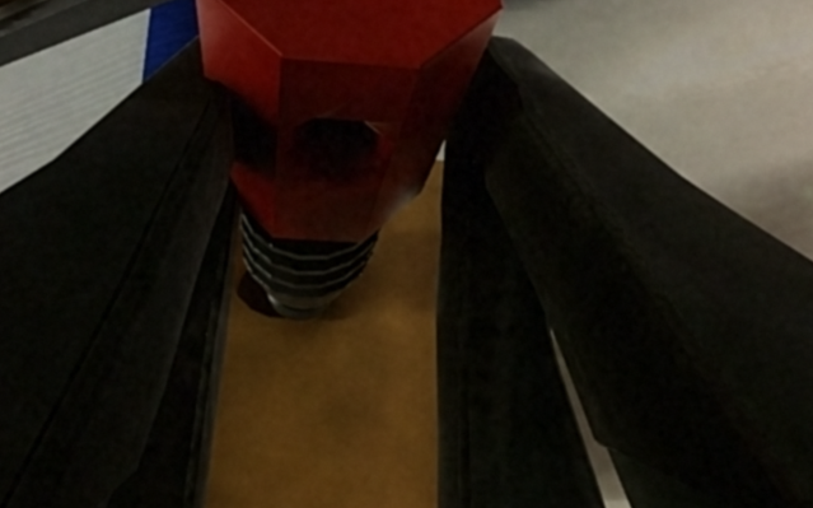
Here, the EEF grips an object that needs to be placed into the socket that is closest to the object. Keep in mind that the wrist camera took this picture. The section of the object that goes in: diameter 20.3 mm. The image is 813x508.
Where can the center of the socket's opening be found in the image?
(283, 261)
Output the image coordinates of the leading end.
(299, 290)
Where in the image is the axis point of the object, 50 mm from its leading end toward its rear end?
(323, 136)
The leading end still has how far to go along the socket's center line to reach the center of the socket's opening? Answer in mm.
Can't tell exactly from nearly end-on: probably 0 to 6 mm. A look from the side would help.
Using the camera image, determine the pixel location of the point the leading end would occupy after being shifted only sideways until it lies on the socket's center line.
(283, 259)
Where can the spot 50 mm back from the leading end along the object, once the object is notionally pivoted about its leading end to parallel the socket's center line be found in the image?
(316, 193)
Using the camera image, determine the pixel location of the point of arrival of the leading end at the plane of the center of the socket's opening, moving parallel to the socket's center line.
(299, 291)
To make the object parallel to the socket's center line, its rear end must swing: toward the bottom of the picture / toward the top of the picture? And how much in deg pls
Down, 8°
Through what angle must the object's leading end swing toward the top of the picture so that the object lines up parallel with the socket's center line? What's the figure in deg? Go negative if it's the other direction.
+8
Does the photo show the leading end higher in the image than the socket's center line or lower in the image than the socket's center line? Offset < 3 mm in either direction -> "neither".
Lower
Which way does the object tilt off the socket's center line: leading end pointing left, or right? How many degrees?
Left, 1°
